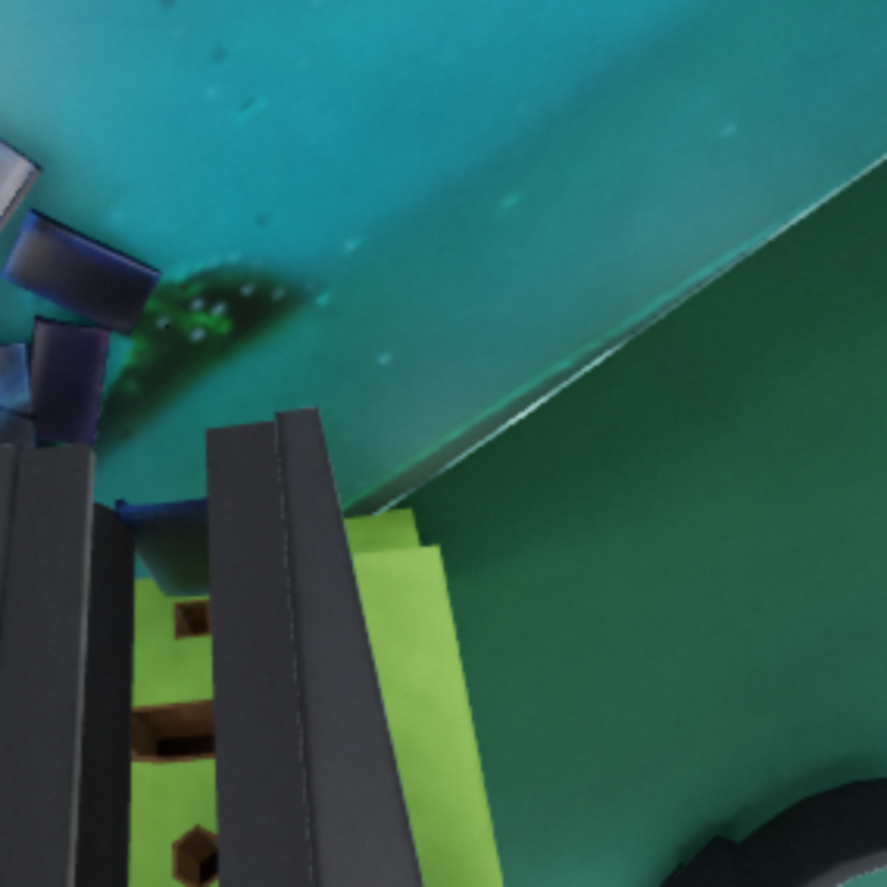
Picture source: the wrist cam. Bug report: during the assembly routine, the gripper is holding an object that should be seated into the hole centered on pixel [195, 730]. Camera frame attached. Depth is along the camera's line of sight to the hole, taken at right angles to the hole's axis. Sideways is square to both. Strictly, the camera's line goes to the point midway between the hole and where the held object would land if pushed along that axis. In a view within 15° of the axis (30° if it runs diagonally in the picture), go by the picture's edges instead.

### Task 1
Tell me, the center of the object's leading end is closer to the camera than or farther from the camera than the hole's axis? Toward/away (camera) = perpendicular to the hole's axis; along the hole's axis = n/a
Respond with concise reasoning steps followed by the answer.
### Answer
Leading end at (215, 587), hole at (195, 730)
Gap along the axis ≈ 14.9 mm
Pushed straight in, it lands at (232, 623)
Its miss has a component of 68.2 px farther from the camera
Scale that way ≈ 6.49 px/mm
Offset = 68.2 / 6.49 = 10.5 mm
So: Farther

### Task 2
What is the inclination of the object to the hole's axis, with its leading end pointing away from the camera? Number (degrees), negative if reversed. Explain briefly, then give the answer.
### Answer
If it were straight, the object would be seen about 24° from end-on
It's seen about 23° from end-on
Its back end leans 24 - 23 = 1° closer to the camera, so its leading end points farther from the camera
So: +1

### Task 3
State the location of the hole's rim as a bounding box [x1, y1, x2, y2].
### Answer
[131, 700, 260, 757]

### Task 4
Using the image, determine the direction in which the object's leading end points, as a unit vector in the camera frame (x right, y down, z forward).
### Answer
[0.15, 0.58, 0.80]

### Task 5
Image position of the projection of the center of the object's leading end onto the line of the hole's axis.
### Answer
(173, 701)
